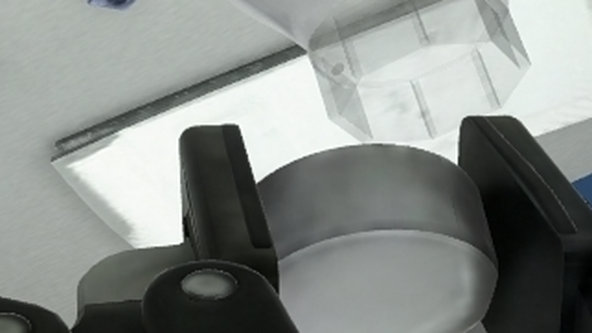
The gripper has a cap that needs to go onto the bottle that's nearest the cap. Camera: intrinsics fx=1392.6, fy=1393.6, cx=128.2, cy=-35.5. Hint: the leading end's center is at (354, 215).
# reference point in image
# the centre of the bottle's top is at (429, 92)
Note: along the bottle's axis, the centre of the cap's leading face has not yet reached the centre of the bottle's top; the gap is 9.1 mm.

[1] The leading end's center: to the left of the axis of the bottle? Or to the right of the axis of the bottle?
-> Left
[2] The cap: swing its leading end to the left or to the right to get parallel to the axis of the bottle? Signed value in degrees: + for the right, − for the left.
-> -5
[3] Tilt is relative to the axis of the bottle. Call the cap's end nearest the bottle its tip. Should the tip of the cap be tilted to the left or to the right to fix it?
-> The tip should be tilted to the left.
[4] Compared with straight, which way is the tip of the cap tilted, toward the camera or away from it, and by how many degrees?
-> Away from the camera, 9°
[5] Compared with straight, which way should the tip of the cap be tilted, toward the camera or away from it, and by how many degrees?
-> Toward the camera, 9°
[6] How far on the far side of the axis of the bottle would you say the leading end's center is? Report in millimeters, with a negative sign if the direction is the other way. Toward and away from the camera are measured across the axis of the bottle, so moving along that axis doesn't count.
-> 6.7
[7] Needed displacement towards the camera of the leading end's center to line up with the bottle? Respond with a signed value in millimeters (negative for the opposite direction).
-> 6.7
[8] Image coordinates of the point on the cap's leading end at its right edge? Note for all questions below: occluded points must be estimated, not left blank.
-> (478, 187)
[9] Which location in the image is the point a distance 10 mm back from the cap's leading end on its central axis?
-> (368, 289)
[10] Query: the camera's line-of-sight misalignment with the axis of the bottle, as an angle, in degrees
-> 62
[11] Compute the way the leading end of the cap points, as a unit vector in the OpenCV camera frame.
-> [-0.05, -0.71, 0.70]
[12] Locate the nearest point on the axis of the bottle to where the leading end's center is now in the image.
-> (453, 159)
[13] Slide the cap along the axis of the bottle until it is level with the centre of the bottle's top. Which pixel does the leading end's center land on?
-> (334, 148)
